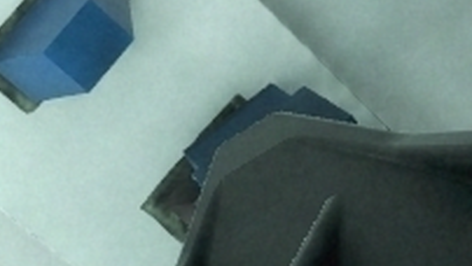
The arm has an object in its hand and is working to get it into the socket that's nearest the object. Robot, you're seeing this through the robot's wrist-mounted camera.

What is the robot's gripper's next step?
Tilt the object's rear end 3° to the right, pivoting on its leading end. Shift the object 2.0 mm to the left and 6.9 mm toward the bottom of the picture. Then slide it straight in.
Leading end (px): [241, 138]
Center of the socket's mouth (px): [221, 176]
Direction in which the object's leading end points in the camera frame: [-0.33, -0.22, 0.92]
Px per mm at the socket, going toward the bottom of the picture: 6.1
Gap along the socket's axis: 3.0 mm
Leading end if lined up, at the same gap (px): [229, 182]
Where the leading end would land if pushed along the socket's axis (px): [233, 133]
